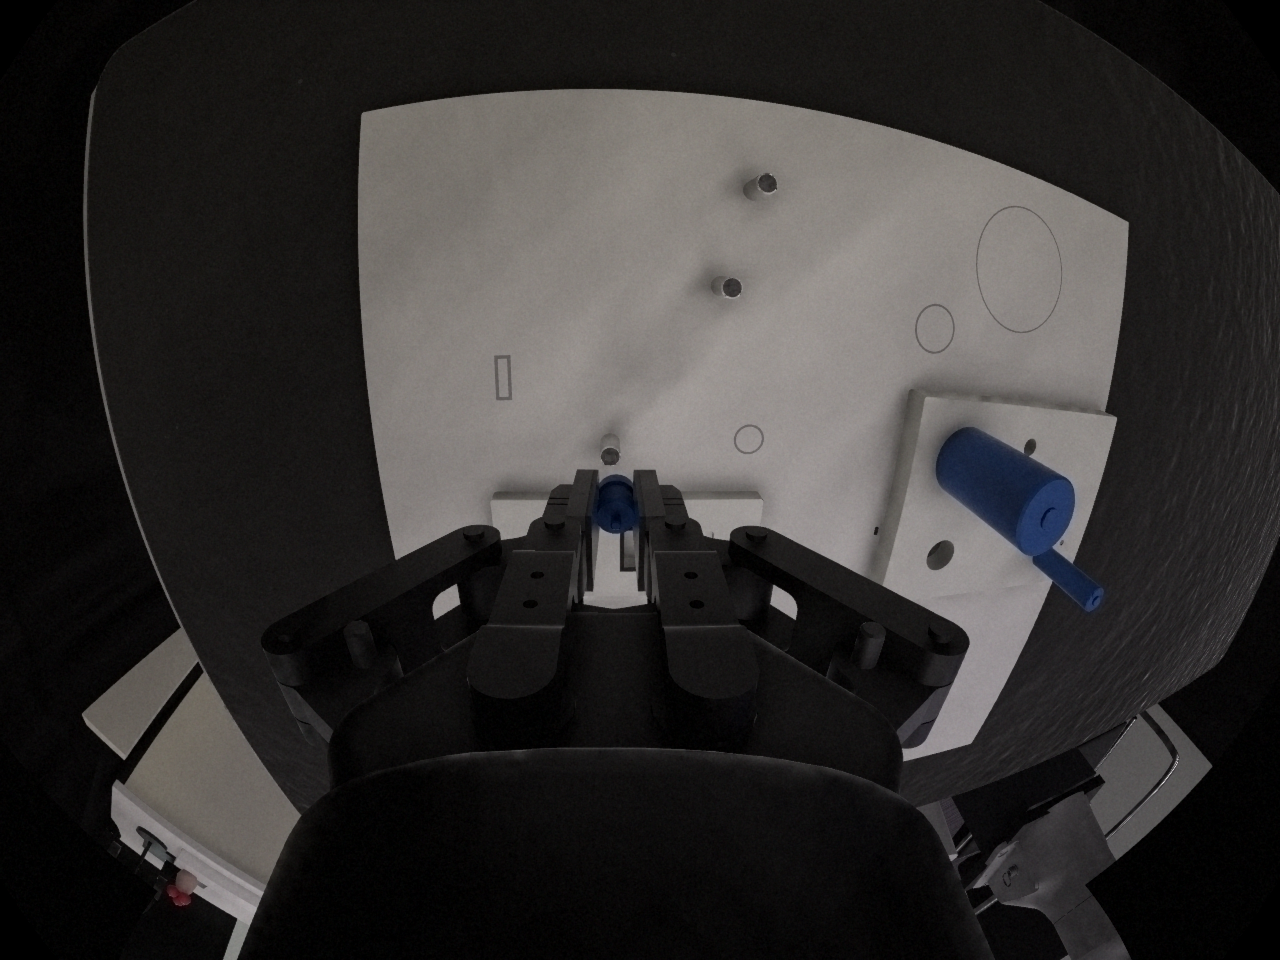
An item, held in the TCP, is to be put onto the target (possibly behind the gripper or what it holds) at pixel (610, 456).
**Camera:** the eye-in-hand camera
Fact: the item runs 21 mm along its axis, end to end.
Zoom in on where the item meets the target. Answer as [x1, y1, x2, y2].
[560, 410, 690, 540]
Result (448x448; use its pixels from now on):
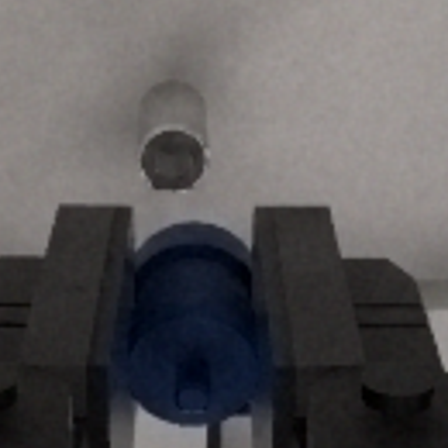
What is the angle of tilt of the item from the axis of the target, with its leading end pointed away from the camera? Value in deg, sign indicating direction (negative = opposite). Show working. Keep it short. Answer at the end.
If it were straight, the item would be seen about 24° from end-on
It's seen about 30° from end-on
Its back end leans 30 - 24 = 6° farther from the camera, so its leading end points closer to the camera
Answer: -6
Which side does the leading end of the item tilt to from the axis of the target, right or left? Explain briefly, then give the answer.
Leading end at [193, 278]
20 mm back along its center line: [192, 396]
If it were straight, that would be at [198, 374]
The difference has a component of 6.7 px left
At about 11.93 px/mm, that's 6.7 / 11.93 = 0.6 mm
Its back end leans asin(0.6 / 20) = 2° that way, so its leading end points right
Answer: right
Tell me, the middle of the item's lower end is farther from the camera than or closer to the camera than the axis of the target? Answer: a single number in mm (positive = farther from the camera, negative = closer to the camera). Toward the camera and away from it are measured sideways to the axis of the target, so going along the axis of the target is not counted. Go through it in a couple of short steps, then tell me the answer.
Leading end at [193, 278], target at [173, 160]
Gap along the axis ≈ 27.9 mm
Pushed straight on, it lands at [189, 174]
Its miss has a component of 13.9 px farther from the camera
Scale that way ≈ 8.7 px/mm
Offset = 13.9 / 8.7 = 1.6 mm
Answer: 1.6
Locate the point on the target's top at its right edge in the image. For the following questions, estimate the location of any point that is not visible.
[210, 159]
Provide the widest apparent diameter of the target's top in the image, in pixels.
74 px
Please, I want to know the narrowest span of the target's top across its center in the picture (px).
70 px
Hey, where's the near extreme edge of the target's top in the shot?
[172, 125]
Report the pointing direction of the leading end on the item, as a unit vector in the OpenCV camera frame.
[-0.03, -0.48, 0.88]
